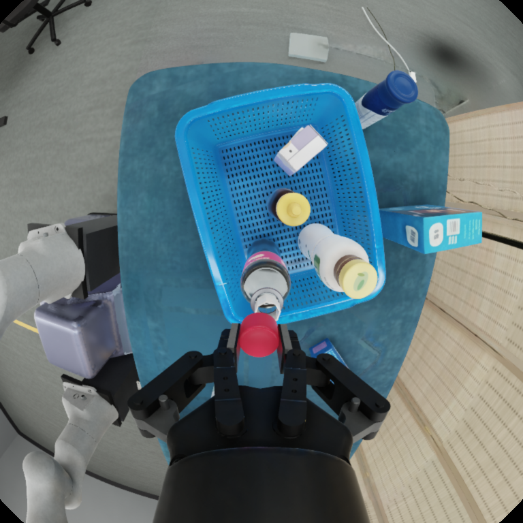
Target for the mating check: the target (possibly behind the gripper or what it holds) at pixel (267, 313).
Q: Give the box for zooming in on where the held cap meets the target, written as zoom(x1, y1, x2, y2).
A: zoom(200, 280, 300, 380)
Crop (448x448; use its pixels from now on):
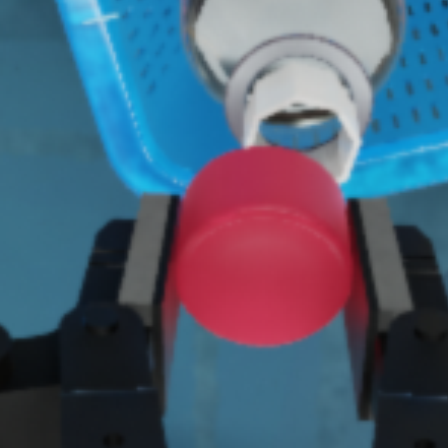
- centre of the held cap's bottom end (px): (263, 216)
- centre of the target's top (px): (301, 148)
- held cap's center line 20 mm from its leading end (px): (263, 281)
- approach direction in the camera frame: [-0.01, -0.27, 0.96]
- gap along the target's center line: 32 mm
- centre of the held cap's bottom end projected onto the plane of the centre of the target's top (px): (263, 136)

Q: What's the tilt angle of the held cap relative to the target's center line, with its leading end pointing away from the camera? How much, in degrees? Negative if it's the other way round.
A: -2

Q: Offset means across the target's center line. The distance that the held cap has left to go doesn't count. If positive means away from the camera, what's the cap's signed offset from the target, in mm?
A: -3 mm

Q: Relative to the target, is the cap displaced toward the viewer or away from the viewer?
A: Toward the viewer

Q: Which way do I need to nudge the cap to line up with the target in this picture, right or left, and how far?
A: Right, 8 mm
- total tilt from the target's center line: 2°
